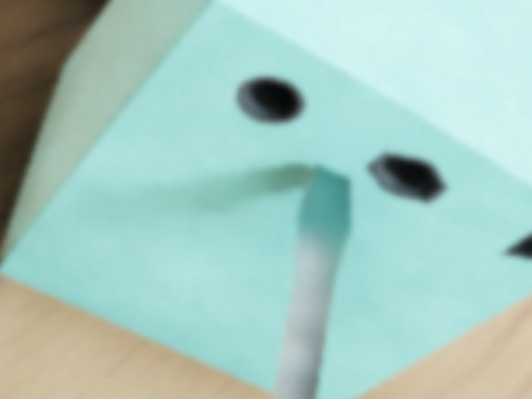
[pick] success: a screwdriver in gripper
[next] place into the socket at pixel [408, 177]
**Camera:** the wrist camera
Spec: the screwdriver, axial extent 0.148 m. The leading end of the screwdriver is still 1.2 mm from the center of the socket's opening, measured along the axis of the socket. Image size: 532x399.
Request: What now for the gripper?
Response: Tilt the screwdriver's tail end 4.2 deg nearer to the camera, pivoting on its leading end. Shift the screwdriver 9.9 mm to the right. Then slide it straight in.
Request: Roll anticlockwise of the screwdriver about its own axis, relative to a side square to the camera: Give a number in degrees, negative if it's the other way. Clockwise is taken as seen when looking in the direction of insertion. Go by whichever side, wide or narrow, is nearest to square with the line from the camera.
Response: -23.1
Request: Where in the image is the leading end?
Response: [332, 172]
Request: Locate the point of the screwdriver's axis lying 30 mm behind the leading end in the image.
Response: [297, 374]
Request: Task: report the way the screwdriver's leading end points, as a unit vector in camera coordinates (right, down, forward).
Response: [0.18, -0.92, 0.35]
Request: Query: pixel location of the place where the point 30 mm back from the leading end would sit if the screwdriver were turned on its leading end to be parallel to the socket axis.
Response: [303, 366]
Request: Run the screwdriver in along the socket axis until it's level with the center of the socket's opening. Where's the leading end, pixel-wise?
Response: [333, 166]
